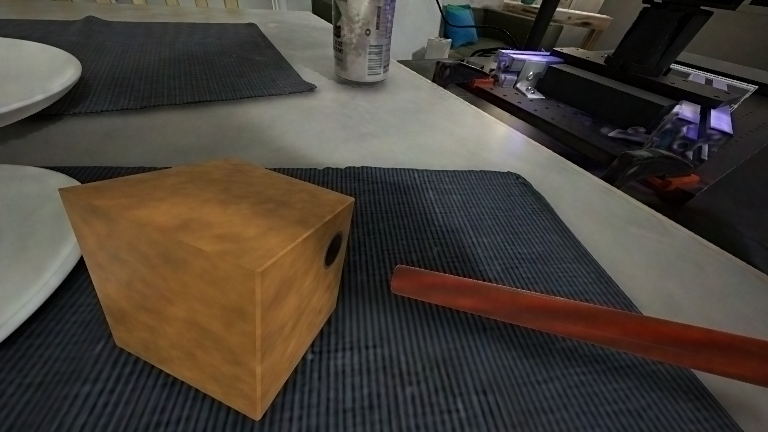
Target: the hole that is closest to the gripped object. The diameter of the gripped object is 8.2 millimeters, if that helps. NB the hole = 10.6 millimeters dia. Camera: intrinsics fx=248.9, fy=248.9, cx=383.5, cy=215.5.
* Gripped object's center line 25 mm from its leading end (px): (488, 299)
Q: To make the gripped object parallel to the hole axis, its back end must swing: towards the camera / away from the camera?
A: Away
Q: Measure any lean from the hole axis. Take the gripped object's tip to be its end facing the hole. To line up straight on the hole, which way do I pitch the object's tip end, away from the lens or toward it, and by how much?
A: Toward the lens, 13°
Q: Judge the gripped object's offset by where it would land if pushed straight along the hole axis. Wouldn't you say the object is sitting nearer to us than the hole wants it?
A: Yes
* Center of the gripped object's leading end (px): (395, 278)
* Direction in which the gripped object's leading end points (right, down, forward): [-0.92, -0.12, 0.37]
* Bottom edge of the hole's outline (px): (327, 266)
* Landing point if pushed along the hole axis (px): (330, 253)
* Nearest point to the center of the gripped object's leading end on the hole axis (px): (397, 273)
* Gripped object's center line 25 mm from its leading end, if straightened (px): (482, 311)
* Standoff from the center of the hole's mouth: 21 mm
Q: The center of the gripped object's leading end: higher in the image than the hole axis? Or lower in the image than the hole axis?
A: Lower
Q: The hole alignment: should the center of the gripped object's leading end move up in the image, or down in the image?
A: Up
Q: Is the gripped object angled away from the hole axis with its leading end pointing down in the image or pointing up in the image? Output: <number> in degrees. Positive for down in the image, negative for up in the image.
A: 7
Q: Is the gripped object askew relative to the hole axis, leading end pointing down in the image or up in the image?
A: Down
